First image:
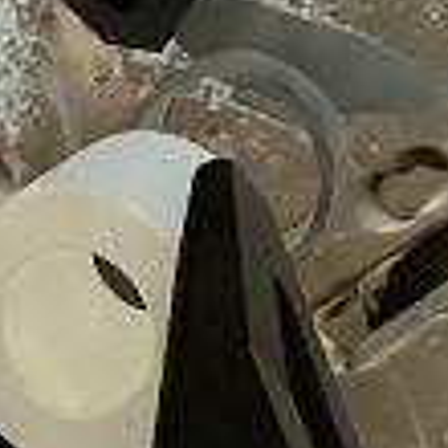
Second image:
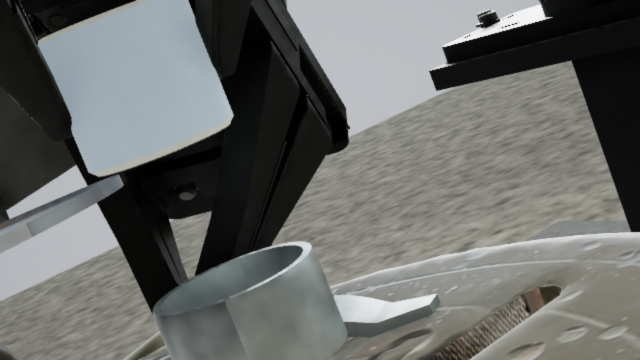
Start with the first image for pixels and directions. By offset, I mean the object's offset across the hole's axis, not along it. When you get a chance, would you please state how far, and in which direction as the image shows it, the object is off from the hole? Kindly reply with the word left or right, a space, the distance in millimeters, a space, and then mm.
left 2.6 mm

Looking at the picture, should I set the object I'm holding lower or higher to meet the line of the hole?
higher
